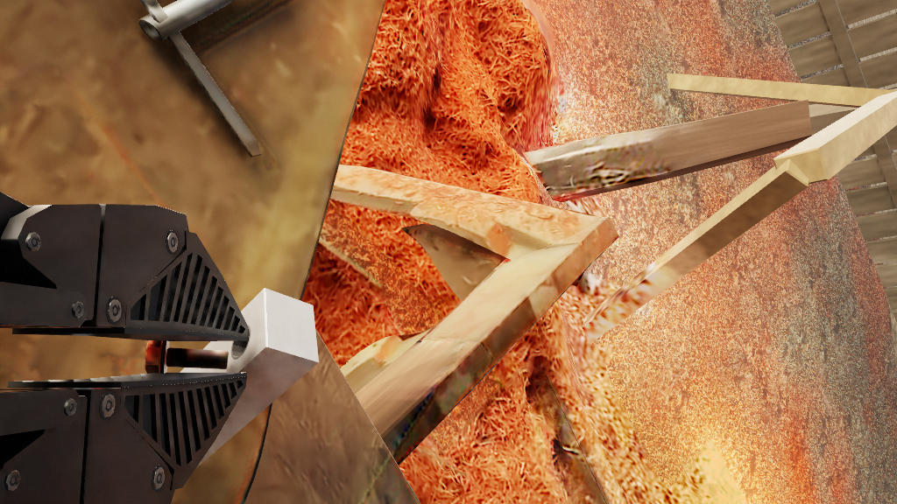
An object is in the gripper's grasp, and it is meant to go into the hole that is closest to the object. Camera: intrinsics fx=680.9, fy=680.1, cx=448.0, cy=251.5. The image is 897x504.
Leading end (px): (227, 360)
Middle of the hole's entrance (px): (240, 342)
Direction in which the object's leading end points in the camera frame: [0.95, 0.07, 0.29]
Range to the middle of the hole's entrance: 22.3 cm
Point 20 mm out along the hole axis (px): (179, 324)
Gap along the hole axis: 3 mm
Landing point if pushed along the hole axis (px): (235, 362)
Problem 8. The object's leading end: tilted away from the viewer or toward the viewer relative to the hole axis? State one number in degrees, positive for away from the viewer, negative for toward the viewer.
-25
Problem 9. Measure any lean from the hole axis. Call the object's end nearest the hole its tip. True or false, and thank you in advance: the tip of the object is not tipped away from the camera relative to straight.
True
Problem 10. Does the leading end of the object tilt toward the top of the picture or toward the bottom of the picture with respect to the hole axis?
Up
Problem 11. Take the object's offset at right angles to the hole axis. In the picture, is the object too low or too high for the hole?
It's too low in the picture.
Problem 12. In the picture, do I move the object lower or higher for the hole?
Move it higher in the picture.
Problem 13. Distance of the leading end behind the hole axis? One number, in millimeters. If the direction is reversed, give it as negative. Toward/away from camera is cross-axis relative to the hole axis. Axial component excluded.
-1
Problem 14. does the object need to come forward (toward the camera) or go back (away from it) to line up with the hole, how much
back, 1 mm
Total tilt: 29 degrees
